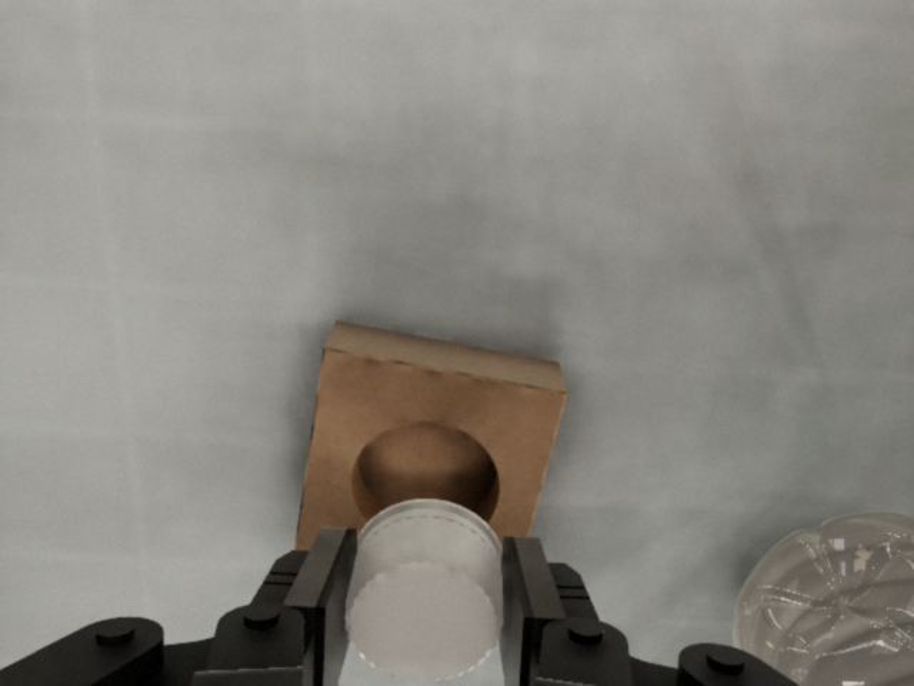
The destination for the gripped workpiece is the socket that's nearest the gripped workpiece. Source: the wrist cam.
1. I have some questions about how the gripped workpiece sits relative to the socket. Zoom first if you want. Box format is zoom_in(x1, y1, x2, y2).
zoom_in(320, 376, 630, 686)
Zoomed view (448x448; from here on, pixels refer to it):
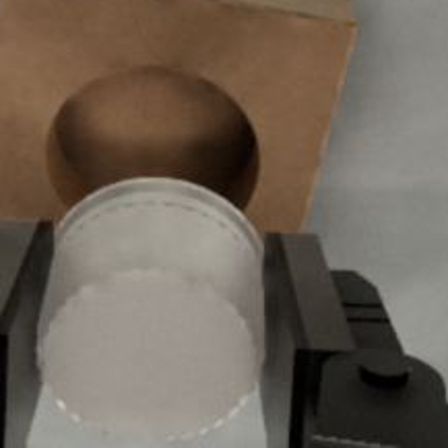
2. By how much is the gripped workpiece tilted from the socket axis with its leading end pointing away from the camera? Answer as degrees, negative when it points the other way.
3
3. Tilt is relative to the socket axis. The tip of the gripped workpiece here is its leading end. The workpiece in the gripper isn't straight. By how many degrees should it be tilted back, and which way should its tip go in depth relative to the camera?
3°, tip toward the camera
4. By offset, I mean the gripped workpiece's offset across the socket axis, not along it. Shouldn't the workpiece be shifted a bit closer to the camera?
Yes
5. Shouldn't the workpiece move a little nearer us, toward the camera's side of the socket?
Yes
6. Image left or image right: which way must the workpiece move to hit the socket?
Image left
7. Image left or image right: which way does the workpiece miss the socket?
Image right
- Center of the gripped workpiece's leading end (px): (157, 276)
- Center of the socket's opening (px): (152, 161)
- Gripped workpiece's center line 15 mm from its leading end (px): (152, 342)
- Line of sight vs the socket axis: 31 degrees
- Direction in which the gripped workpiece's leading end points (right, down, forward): [0.01, -0.30, 0.96]
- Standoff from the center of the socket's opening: 23.9 mm
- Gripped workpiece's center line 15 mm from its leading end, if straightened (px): (152, 348)
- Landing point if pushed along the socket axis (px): (163, 183)
